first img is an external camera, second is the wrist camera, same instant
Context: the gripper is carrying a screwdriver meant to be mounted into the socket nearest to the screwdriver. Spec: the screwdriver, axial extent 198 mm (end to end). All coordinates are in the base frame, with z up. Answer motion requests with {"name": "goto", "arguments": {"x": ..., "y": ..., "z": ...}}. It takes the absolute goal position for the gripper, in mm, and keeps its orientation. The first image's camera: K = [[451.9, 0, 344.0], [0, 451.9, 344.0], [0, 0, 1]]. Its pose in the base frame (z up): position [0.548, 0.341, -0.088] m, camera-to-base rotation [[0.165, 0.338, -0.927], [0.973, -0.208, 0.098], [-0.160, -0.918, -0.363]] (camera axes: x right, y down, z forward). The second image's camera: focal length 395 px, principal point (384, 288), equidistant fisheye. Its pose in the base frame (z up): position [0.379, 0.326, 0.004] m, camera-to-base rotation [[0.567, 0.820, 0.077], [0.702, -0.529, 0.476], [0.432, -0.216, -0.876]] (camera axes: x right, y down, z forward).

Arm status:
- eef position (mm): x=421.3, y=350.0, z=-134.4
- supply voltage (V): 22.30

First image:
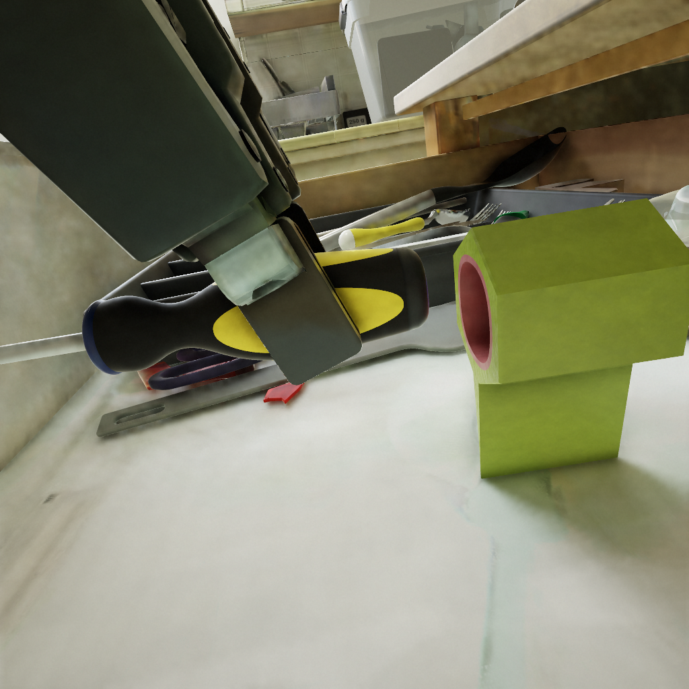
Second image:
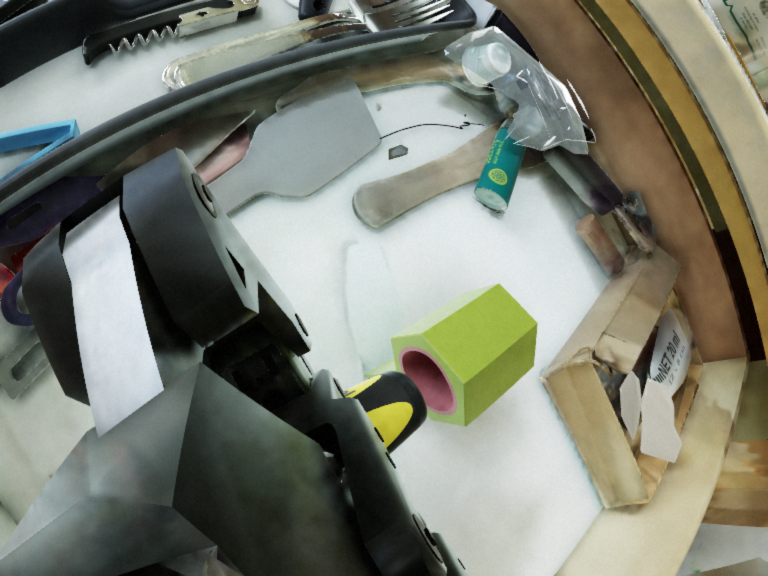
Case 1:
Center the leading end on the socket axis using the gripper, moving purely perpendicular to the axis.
{"name": "goto", "arguments": {"x": 424.2, "y": 349.6, "z": -143.6}}
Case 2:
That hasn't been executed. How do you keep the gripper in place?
{"name": "goto", "arguments": {"x": 421.3, "y": 350.0, "z": -134.4}}
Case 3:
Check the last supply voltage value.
22.30 V
